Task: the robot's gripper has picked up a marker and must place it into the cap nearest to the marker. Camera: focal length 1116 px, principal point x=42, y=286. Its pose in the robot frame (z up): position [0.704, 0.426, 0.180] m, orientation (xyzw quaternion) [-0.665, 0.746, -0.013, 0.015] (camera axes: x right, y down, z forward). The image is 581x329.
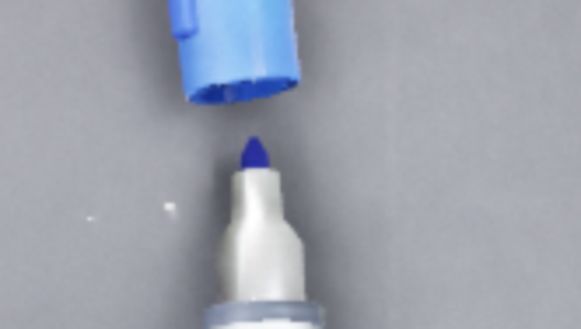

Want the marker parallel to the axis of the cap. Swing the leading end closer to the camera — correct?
yes
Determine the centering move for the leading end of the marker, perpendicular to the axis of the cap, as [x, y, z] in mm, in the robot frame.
[0.0, 1.2, 1.9]
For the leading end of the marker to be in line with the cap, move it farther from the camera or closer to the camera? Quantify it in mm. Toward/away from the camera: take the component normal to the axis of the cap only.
Hard to tell from this view: somewhere between 10.0 mm closer and 3.0 mm farther. A closer look or another angle would help.
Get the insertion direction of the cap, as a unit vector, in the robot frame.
[1.00, 0.00, 0.00]
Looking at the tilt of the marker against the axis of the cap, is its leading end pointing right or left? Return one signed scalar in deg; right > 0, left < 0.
4
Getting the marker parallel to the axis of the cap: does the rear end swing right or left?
right
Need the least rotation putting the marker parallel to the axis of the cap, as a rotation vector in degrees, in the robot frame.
[0, -10, 6]
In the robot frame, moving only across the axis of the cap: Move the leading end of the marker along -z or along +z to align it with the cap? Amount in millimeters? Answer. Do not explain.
1.9 mm +z
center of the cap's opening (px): x=242, y=91
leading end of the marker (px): x=253, y=137
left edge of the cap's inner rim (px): x=199, y=98
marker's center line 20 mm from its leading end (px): x=259, y=262
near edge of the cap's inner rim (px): x=241, y=83
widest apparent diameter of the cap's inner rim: 88 px
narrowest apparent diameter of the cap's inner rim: 16 px
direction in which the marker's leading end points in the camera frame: [-0.01, -0.98, 0.21]
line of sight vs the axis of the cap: 79°
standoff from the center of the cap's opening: 7.0 mm
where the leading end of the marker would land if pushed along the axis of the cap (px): x=247, y=93
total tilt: 12°
